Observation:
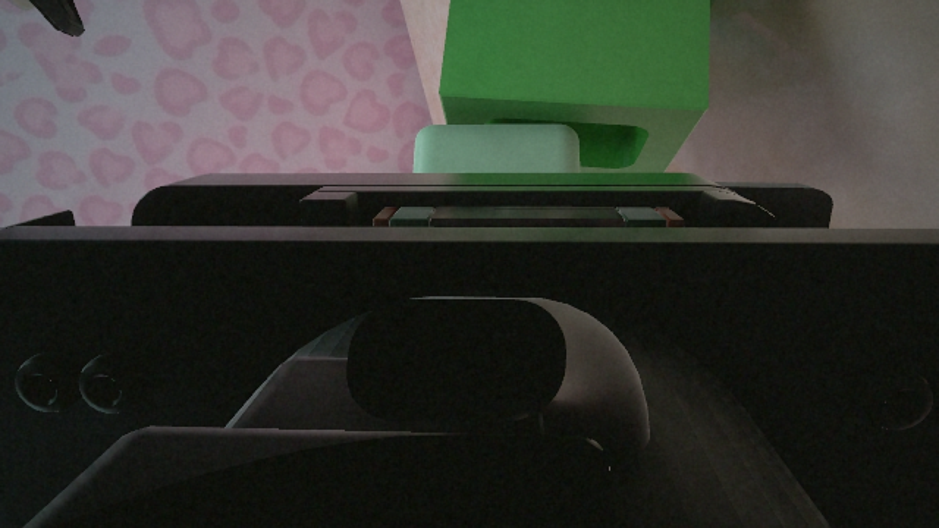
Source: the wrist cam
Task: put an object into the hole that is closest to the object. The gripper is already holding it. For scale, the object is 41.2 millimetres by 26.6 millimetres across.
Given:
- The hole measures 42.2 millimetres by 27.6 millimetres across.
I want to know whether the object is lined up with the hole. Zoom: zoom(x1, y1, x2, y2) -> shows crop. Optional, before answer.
zoom(250, 0, 750, 500)
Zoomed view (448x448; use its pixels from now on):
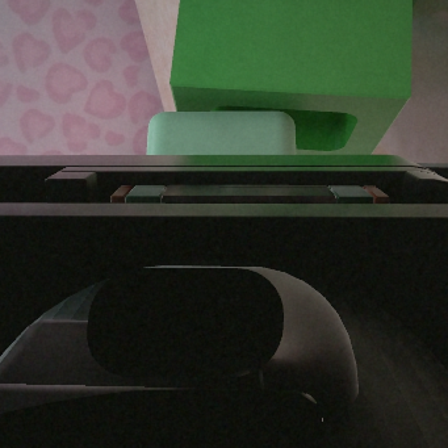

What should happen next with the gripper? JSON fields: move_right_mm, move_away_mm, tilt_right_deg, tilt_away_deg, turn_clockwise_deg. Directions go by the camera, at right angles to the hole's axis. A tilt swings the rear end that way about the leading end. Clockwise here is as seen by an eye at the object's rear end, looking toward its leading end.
{"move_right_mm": 17.6, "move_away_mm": 4.2, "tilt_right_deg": -5, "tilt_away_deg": 6, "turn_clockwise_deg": -1}
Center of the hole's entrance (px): (280, 130)
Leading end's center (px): (221, 132)
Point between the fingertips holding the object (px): (221, 235)
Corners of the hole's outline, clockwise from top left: (209, 104), (362, 113), (341, 152), (213, 143)
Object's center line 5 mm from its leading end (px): (221, 146)
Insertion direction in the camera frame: [0.10, -0.97, 0.22]
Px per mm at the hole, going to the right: 3.3
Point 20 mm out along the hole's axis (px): (276, 192)
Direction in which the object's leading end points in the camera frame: [0.03, -0.94, 0.33]
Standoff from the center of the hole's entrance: 4 mm
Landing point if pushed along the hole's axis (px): (222, 120)
